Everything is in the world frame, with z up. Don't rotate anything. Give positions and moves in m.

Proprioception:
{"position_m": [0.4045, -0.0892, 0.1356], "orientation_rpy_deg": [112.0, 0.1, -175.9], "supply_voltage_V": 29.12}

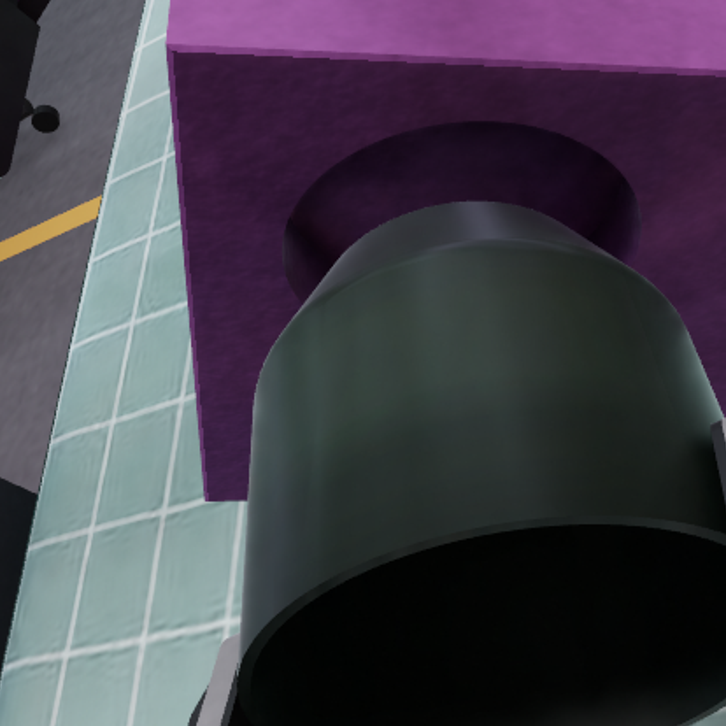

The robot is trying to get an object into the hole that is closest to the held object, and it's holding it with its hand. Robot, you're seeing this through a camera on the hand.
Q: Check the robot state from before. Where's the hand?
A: [0.4045, -0.0892, 0.1356]
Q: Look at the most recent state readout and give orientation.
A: [112.0, 0.1, -175.9]
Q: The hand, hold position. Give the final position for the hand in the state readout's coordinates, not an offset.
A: [0.4045, -0.0892, 0.1356]
